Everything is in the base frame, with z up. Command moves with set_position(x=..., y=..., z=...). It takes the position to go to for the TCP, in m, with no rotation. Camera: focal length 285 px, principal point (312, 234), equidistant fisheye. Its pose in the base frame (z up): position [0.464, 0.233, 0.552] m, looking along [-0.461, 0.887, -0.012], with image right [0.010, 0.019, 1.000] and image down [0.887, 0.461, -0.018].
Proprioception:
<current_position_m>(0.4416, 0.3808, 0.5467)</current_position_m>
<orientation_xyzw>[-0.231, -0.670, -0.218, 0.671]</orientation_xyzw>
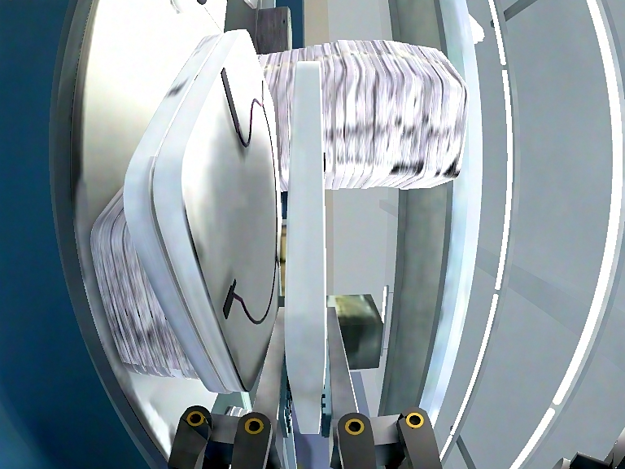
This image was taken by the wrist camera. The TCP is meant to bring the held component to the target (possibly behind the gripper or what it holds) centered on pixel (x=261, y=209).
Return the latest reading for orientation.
[-0.231, -0.670, -0.218, 0.671]

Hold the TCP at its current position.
set_position(x=0.4416, y=0.3808, z=0.5467)
